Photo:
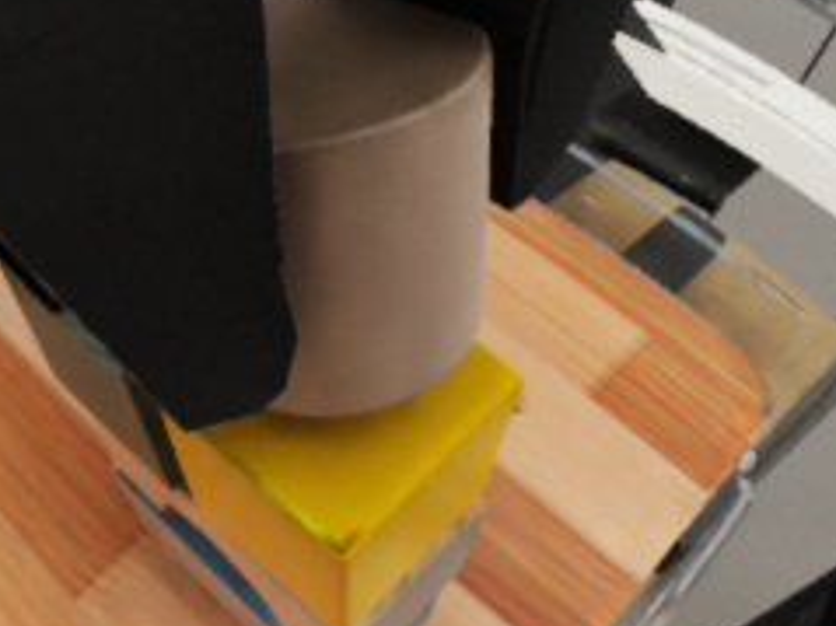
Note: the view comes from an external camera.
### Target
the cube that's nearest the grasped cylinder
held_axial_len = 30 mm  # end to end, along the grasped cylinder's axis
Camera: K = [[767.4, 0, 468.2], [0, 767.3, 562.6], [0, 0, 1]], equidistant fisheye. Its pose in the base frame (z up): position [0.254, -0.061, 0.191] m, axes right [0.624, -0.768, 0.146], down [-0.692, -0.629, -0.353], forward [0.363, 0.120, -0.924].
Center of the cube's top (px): [340, 378]
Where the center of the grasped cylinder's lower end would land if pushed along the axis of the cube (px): [342, 337]
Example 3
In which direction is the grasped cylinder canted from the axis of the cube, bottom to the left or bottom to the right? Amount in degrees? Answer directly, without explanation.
8 degrees right
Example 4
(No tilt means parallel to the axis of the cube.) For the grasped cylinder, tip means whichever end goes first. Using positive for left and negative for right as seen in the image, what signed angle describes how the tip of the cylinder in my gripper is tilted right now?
-8°
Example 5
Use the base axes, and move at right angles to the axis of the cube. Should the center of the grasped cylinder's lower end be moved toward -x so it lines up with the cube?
Yes
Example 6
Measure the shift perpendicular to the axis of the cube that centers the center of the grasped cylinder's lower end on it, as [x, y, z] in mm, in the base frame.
[-4.1, -3.6, 0.0]
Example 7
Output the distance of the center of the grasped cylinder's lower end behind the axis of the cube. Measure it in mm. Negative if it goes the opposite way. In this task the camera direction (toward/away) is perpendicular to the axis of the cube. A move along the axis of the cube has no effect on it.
5
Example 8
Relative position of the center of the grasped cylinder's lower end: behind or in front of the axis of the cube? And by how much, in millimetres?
5 mm behind
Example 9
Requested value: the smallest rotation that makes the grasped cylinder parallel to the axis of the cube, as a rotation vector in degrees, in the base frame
[9, 2, 0]
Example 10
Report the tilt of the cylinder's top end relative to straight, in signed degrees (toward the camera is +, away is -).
-5°
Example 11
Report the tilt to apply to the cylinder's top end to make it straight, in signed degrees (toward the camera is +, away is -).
+5°
